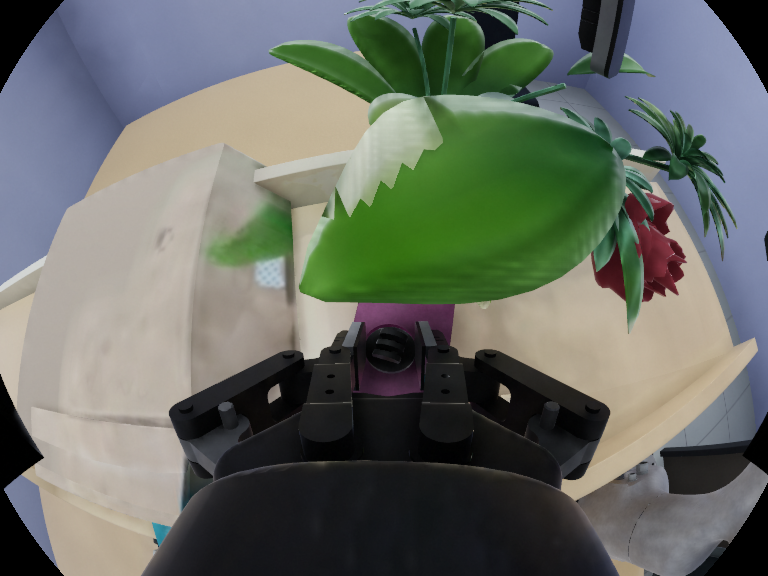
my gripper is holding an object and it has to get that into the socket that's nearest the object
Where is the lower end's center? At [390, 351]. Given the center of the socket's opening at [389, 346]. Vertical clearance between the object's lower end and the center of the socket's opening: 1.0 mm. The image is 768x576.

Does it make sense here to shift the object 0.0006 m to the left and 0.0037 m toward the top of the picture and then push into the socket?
Yes. It's already straight, so go ahead.
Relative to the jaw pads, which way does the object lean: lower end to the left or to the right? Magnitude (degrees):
0 degrees
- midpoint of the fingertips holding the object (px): [390, 343]
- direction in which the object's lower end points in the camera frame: [0.03, 0.43, 0.90]
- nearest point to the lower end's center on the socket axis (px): [389, 345]
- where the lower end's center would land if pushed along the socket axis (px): [390, 352]
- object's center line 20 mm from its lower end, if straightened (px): [390, 343]
